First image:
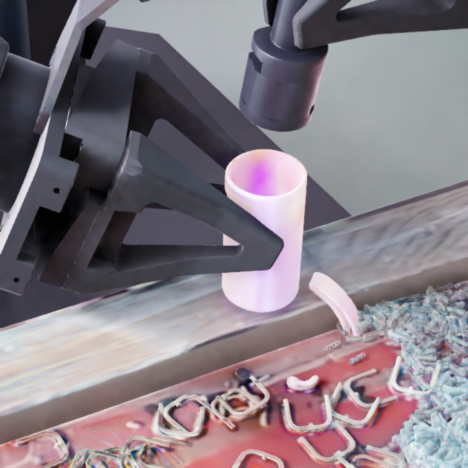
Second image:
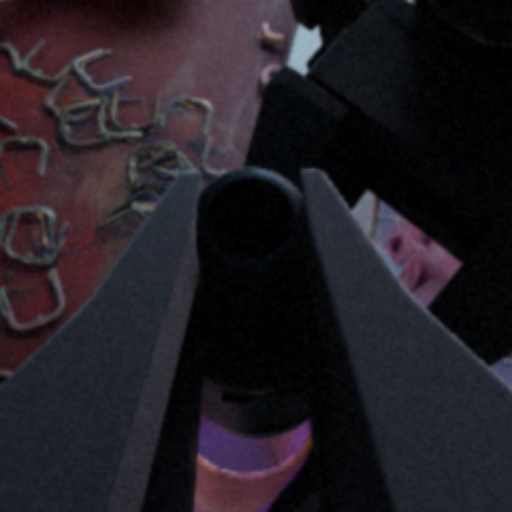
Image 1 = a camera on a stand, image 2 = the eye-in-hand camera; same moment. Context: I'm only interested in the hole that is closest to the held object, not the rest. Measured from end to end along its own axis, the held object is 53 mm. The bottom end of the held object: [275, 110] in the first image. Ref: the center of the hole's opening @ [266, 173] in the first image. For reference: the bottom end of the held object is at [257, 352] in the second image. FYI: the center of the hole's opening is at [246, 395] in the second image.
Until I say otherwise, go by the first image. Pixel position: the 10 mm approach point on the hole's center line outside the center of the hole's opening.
[267, 151]
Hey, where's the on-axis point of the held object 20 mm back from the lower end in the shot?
[284, 66]
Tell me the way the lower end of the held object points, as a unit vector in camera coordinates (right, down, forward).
[-0.16, 0.73, 0.66]
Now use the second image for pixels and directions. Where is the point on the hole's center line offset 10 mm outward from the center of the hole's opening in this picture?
[250, 377]
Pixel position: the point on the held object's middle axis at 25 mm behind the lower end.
[254, 300]
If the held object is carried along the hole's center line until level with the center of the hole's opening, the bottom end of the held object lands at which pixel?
[243, 408]
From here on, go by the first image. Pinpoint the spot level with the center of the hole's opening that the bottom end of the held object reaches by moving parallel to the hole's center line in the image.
[271, 171]
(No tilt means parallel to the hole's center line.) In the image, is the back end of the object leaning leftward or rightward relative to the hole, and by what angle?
Rightward, 7.7°
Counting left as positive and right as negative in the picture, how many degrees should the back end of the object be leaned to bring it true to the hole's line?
7.7°
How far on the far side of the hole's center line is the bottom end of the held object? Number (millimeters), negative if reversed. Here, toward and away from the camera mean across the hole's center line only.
1.2
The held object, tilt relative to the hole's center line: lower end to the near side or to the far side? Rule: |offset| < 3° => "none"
none
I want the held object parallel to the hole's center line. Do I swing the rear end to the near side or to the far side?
far side
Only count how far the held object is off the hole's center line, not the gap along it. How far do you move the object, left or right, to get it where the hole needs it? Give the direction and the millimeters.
2.0 mm left
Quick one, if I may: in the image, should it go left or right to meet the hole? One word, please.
left
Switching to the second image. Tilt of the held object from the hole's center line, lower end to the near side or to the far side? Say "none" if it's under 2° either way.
far side
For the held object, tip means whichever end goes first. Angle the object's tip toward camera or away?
toward
